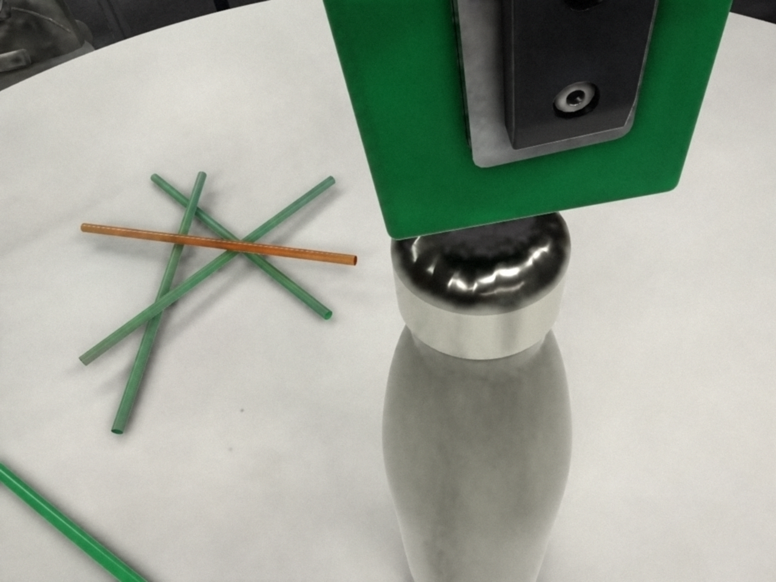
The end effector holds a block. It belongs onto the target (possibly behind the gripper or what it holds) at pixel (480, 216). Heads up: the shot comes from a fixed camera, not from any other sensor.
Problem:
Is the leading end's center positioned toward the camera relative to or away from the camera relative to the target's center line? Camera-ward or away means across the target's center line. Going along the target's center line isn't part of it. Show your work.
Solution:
Leading end at (504, 127), target at (480, 216)
Gap along the axis ≈ 25.1 mm
Pushed straight on, it lands at (498, 220)
Its miss has a component of 4.1 px toward the camera
Scale that way ≈ 3.04 px/mm
Offset = 4.1 / 3.04 = 1.3 mm
Final answer: toward

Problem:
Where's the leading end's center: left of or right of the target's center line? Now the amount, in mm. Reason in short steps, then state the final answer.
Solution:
Leading end at (504, 127), target at (480, 216)
Gap along the axis ≈ 25.1 mm
Pushed straight on, it lands at (498, 220)
Its miss has a component of 19.0 px right
Scale that way ≈ 4.43 px/mm
Offset = 19.0 / 4.43 = 4.3 mm
Final answer: right, 4.3 mm

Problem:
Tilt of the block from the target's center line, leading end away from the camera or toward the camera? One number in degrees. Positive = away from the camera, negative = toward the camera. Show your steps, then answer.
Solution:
Leading end at (504, 127)
10 mm back along its center line: (503, 85)
If it were straight, that would be at (506, 81)
The difference has a component of 3.0 px toward the camera
At about 3.05 px/mm, that's 3.0 / 3.05 = 1.0 mm
Its top leans asin(1.0 / 10) = 6° that way, so its leading end points away from the camera
Final answer: 6

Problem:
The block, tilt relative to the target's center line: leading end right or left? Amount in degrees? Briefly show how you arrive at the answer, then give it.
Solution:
Leading end at (504, 127)
10 mm back along its center line: (503, 85)
If it were straight, that would be at (506, 81)
The difference has a component of 3.8 px left
At about 5.55 px/mm, that's 3.8 / 5.55 = 0.7 mm
Its top leans asin(0.7 / 10) = 4° that way, so its leading end points right
Final answer: right, 4 degrees

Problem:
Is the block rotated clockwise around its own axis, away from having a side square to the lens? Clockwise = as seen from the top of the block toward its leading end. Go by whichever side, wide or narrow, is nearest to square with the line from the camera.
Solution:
no

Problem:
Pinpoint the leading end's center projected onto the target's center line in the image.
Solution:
(482, 123)
